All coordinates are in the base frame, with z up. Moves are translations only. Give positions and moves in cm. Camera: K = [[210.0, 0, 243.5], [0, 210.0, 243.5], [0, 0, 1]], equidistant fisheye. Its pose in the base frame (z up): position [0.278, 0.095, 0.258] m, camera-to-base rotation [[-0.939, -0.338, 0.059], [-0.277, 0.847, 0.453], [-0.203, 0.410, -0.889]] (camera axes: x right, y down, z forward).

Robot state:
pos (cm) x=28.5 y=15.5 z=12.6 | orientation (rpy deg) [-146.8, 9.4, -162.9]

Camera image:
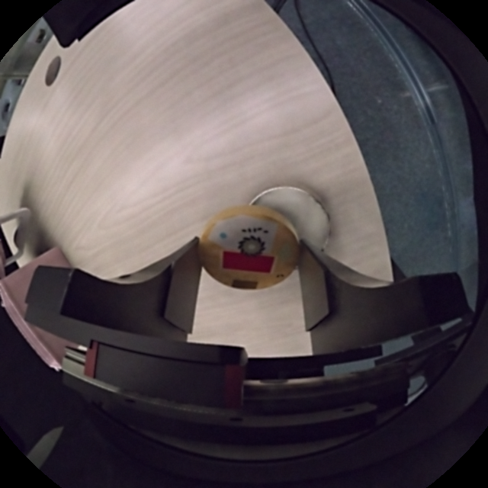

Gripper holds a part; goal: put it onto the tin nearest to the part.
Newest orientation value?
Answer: [-146.8, 9.4, -162.9]
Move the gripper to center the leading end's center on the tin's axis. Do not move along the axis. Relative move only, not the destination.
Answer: x=-2.0 y=-1.7 z=0.0
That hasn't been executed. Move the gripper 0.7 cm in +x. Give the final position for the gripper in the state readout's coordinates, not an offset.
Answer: x=29.2 y=15.5 z=12.6
